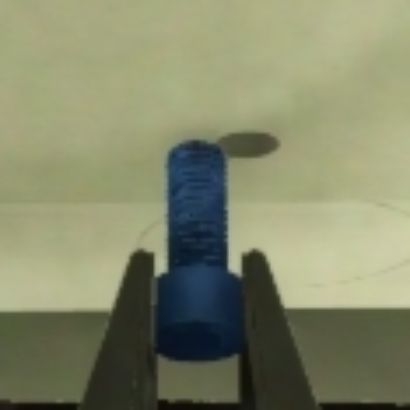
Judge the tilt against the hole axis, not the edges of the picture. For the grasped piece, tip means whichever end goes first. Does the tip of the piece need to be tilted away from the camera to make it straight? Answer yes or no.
no
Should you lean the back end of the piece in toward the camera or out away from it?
away
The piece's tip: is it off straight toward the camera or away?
Away, by 12°.
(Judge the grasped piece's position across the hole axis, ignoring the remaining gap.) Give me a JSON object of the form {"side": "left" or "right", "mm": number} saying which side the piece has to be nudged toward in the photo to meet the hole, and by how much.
{"side": "right", "mm": 7}
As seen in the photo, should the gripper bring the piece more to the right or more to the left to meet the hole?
It should bring it more to the right.
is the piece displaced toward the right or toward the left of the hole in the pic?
toward the left
